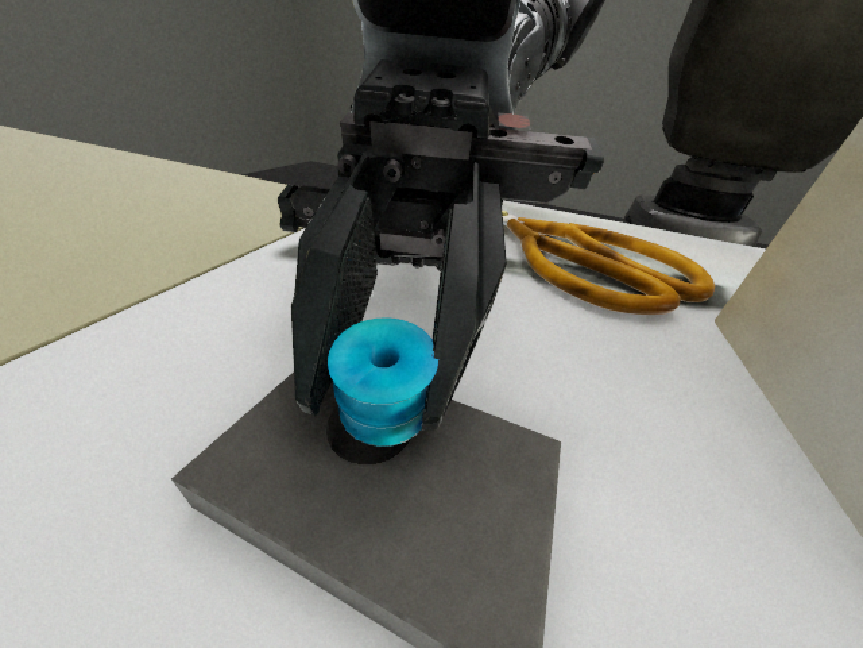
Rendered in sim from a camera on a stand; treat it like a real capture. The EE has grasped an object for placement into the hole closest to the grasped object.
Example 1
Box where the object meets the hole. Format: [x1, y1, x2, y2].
[290, 320, 540, 570]
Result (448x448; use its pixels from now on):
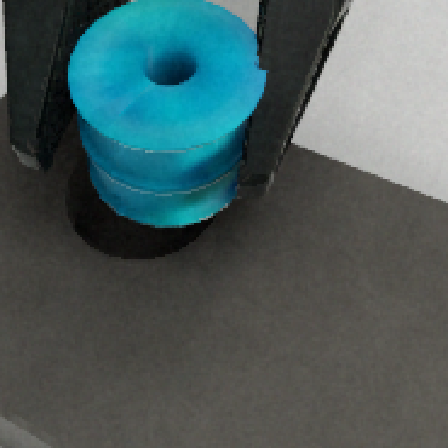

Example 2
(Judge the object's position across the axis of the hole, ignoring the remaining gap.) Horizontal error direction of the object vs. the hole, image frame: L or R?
R

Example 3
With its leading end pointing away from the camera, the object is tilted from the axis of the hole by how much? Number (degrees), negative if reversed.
8

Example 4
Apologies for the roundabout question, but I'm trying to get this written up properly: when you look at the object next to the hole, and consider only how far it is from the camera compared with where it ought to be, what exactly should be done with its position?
Move it farther from the camera

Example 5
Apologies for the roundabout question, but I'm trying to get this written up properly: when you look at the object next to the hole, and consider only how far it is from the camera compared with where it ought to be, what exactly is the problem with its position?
It's too close to the camera

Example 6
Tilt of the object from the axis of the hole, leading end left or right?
Right

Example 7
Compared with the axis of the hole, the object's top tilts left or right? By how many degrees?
Left, 2°
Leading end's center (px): (172, 147)
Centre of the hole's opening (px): (145, 186)
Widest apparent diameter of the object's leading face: 168 px
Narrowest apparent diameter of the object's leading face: 145 px
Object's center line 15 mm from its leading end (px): (169, 71)
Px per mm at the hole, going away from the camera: 6.1
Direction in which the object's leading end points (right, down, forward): [-0.08, 0.71, 0.70]
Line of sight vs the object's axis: 32°
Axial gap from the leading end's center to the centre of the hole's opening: 10.9 mm
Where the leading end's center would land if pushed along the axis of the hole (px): (171, 200)
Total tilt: 8°
